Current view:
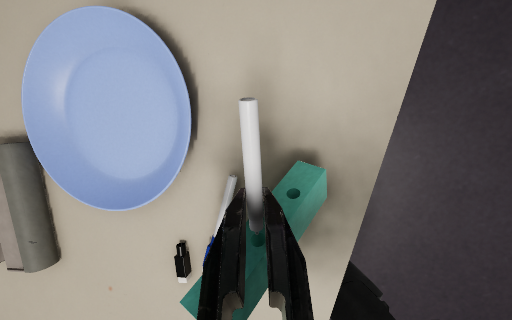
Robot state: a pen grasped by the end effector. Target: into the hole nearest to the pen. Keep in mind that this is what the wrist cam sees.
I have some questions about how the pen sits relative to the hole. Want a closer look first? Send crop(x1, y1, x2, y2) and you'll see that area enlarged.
crop(220, 180, 320, 280)
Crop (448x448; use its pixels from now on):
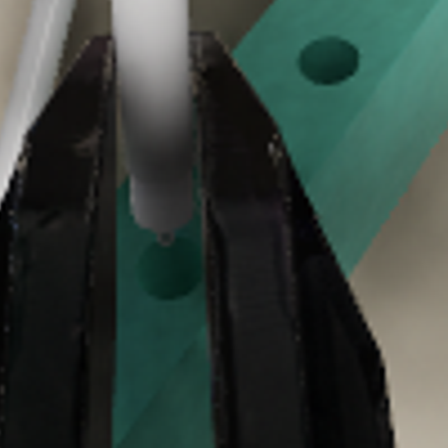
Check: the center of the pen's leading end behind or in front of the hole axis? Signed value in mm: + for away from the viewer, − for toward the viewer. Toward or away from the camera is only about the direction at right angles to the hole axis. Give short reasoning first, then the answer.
Leading end at [165, 243], hole at [170, 267]
Gap along the axis ≈ 9.0 mm
Pushed straight in, it lands at [179, 280]
Its miss has a component of 15.7 px toward the viewer
Scale that way ≈ 6.47 px/mm
Offset = 15.7 / 6.47 = 2.4 mm
Final answer: -2.4
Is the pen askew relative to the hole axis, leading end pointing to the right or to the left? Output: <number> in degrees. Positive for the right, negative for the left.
-12
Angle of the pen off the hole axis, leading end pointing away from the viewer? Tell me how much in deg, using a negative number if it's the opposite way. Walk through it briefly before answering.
Leading end at [165, 243]
30 mm back along its center line: [153, 50]
If it were straight, that would be at [112, 96]
The difference has a component of 35.6 px away from the viewer
At about 6.42 px/mm, that's 35.6 / 6.42 = 5.5 mm
Its rear end leans asin(5.5 / 30) = 11° that way, so its leading end points toward the viewer
Final answer: -11
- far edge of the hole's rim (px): [160, 238]
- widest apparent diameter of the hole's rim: 72 px
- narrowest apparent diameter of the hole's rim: 62 px
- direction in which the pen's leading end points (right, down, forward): [0.05, 0.89, 0.45]
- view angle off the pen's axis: 47°
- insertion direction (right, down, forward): [0.20, 0.74, 0.64]
